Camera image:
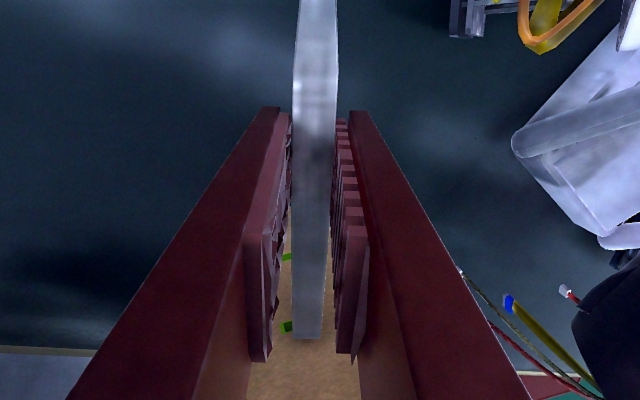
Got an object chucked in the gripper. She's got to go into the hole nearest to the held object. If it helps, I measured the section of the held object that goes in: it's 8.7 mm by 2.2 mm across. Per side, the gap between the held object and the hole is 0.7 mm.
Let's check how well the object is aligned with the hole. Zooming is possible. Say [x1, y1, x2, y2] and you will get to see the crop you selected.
[250, 230, 420, 400]
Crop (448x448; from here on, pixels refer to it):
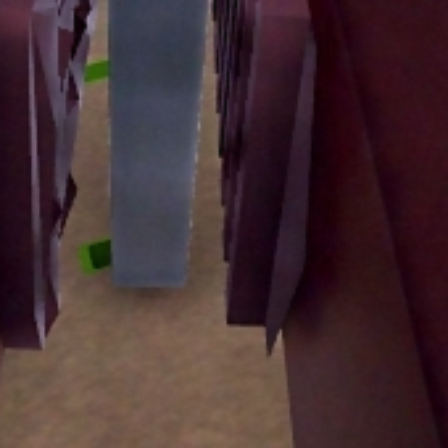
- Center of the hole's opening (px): [131, 245]
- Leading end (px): [148, 279]
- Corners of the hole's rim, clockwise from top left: [87, 246], [168, 222], [176, 245], [92, 270]
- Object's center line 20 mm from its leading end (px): [154, 150]
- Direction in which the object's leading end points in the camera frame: [-0.05, 0.85, 0.52]
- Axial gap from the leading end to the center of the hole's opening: 1 mm
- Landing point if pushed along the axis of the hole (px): [150, 287]
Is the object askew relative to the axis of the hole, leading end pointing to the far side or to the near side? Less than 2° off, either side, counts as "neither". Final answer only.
Far side
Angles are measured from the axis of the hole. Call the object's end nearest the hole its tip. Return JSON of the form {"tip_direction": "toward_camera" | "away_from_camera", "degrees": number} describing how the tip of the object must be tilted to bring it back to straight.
{"tip_direction": "toward_camera", "degrees": 2}
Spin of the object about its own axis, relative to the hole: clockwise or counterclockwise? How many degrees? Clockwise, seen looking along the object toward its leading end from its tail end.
15° clockwise
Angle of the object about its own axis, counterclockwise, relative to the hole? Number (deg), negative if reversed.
-15
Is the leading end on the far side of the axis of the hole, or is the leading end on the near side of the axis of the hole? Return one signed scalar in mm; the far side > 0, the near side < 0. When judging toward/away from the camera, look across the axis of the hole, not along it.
-6
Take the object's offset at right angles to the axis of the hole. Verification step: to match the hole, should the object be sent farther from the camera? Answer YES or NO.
YES
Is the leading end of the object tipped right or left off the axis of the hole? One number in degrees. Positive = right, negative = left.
-8
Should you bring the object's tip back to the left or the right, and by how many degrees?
The right, 8°
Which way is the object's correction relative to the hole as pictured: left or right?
Left
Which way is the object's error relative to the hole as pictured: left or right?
Right
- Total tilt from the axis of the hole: 8°
